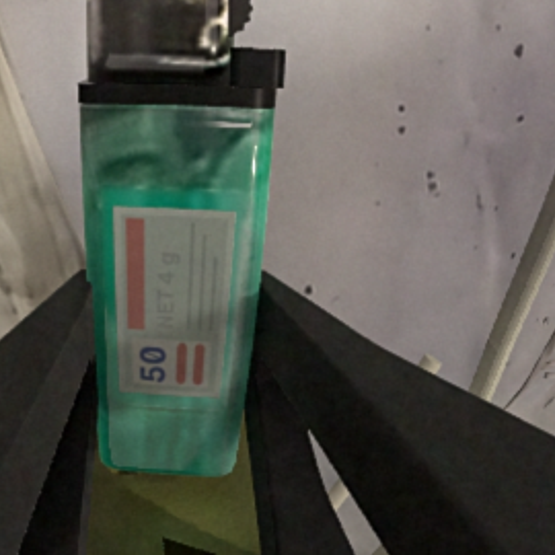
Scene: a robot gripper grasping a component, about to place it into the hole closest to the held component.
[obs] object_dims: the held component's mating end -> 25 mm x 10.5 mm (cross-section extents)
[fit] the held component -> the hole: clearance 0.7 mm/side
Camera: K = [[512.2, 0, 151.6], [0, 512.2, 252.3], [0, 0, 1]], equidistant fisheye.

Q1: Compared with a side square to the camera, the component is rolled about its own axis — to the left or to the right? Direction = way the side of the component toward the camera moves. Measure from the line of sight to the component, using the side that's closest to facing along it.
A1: left
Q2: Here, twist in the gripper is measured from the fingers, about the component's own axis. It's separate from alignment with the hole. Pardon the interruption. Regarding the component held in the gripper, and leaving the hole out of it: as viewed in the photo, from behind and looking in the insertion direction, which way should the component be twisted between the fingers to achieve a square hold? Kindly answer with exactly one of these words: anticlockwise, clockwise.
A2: anticlockwise
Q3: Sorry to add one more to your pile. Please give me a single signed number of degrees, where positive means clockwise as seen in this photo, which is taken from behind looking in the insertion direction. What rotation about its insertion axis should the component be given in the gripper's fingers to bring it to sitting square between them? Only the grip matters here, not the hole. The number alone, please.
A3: -7
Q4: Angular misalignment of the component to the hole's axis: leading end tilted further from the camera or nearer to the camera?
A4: further
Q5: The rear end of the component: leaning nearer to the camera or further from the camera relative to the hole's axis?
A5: nearer
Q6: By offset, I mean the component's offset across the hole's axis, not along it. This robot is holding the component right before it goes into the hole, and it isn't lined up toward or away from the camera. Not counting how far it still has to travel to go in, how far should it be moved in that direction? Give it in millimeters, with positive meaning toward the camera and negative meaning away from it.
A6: -7 mm
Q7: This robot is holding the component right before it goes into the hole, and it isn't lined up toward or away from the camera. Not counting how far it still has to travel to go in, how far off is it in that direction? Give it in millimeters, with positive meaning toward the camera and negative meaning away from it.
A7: +7 mm
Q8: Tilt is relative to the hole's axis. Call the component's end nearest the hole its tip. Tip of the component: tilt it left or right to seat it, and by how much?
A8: Right by 4°
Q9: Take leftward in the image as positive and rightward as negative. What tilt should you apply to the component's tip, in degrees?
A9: -4°
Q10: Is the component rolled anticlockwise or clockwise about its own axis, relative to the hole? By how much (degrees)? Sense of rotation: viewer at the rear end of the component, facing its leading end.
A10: clockwise, 8°
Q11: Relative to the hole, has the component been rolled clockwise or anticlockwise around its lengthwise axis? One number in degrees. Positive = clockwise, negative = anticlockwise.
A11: 8
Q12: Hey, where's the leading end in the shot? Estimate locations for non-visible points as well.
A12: [167, 455]
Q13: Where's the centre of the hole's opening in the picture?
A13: [171, 451]
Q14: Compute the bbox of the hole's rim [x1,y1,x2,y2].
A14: [106, 429, 237, 474]
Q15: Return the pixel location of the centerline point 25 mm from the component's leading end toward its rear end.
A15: [171, 347]
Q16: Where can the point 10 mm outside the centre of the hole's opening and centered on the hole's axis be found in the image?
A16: [168, 413]
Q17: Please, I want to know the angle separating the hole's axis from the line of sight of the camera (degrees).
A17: 49°
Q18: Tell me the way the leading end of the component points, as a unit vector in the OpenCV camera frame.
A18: [0.00, 0.91, 0.41]
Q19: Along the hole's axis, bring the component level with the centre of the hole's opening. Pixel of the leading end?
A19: [169, 473]
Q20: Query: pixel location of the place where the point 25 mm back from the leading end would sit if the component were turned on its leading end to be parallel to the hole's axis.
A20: [159, 340]
